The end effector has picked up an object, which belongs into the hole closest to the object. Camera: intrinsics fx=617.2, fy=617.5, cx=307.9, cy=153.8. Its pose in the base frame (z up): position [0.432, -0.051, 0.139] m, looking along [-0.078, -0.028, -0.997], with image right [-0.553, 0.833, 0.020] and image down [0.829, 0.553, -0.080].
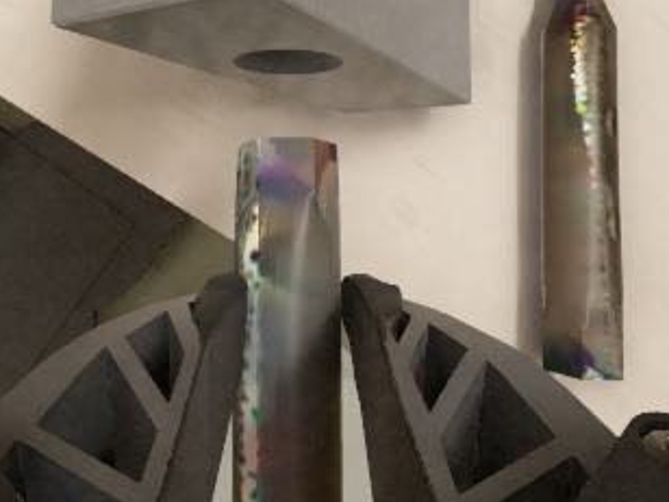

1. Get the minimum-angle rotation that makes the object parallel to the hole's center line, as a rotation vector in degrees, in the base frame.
[-2, 2, 0]
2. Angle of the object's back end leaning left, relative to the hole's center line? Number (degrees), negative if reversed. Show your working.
Leading end at (287, 144)
50 mm back along its center line: (288, 427)
If it were straight, that would be at (286, 423)
The difference has a component of 1.2 px right
At about 5.67 px/mm, that's 1.2 / 5.67 = 0.2 mm
Its back end leans asin(0.2 / 50) = 0° that way
Answer: 0
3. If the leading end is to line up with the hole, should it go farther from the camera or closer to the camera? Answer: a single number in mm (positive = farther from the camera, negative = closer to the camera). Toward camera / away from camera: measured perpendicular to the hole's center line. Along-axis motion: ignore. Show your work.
Leading end at (287, 144), hole at (287, 63)
Gap along the axis ≈ 16.5 mm
Pushed straight in, it lands at (288, 56)
Its miss has a component of 6.8 px closer to the camera
Scale that way ≈ 1.21 px/mm
Offset = 6.8 / 1.21 = 5.6 mm
Answer: 5.6
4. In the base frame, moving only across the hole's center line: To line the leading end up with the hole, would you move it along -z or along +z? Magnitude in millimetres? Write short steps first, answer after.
Move right ≈ -0.1 mm, along [-0.55, 0.83, -0.01]
Move farther from the camera ≈ 5.6 mm, along [0.01, -0.01, -1.00]
z: -0.1 × -0.01 + 5.6 × -1.0 = -5.6 mm
Answer: -z, 5.6 mm
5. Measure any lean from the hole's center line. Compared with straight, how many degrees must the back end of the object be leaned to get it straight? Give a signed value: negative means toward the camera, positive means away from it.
+3°
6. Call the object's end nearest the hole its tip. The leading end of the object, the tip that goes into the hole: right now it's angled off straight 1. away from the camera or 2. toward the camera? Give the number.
1
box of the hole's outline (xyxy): [231, 49, 342, 74]
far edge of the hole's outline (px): (287, 74)
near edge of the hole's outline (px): (287, 49)
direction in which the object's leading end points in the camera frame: [-0.01, -0.99, 0.13]
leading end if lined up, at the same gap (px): (287, 146)
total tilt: 3°
